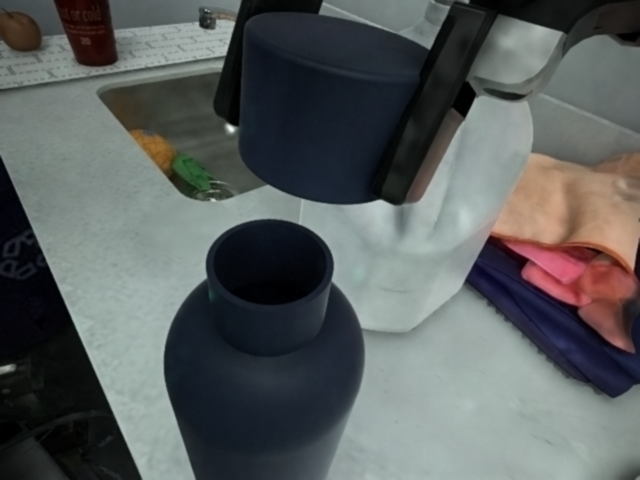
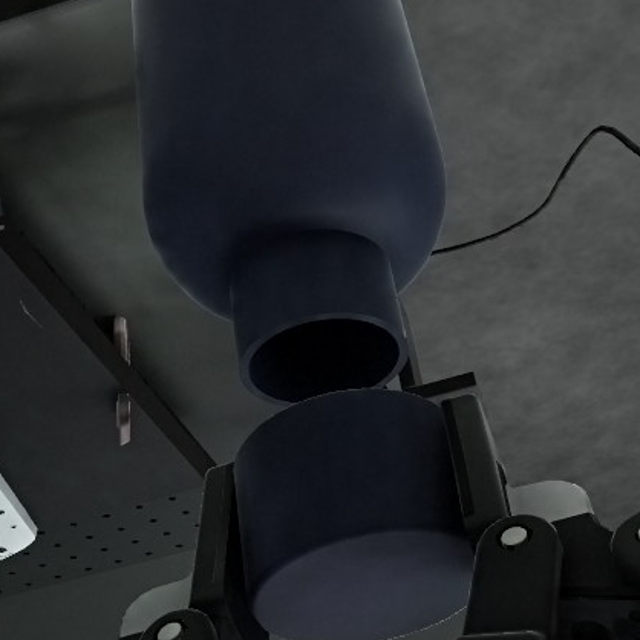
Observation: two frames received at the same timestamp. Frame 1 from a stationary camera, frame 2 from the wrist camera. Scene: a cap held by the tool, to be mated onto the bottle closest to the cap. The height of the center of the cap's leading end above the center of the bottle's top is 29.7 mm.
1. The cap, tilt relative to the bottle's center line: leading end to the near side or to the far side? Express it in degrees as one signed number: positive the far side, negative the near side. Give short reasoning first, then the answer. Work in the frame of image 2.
Leading end at [346, 454]
20 mm back along its center line: [364, 550]
If it were straight, that would be at [363, 554]
The difference has a component of 3.6 px to the near side
At about 2.26 px/mm, that's 3.6 / 2.26 = 1.6 mm
Its tail end leans asin(1.6 / 20) = 5° that way, so its leading end points to the far side
Final answer: 5
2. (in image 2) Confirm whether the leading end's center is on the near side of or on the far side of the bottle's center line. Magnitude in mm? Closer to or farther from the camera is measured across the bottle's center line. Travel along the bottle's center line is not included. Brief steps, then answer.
Image 2: leading end at [346, 454], bottle at [324, 363]
Image 1: leading end at [322, 157], bottle at [271, 259]
Let g be the gap along the axis, d the offset away from image 2's camera, and s the offset to the right in image 2
s ≈ 1.4 mm
In image 2 it looks 17.3 mm out along the axis: 0.84 g + 0.54 d = 17.3
In image 1 it looks 26.5 mm out along the axis: 0.69 g - 0.46 d - 0.55 s = 26.5
Solving: g = 29.9 mm, d = -14.5 mm
Final answer: Near side, 14.5 mm
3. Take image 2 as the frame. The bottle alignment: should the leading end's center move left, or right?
Left
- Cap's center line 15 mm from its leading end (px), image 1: [334, 100]
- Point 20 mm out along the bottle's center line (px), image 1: [273, 205]
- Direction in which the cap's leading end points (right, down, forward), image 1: [-0.18, 0.75, 0.64]
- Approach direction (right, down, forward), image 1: [-0.11, 0.73, 0.68]
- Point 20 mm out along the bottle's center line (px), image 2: [338, 445]
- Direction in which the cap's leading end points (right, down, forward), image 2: [-0.16, -0.74, 0.65]
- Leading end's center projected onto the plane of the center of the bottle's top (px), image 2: [324, 324]
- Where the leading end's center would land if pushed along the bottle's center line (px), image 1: [311, 241]
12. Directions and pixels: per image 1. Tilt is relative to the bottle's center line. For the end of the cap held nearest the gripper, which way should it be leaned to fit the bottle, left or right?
left
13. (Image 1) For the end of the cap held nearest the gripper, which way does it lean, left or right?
right
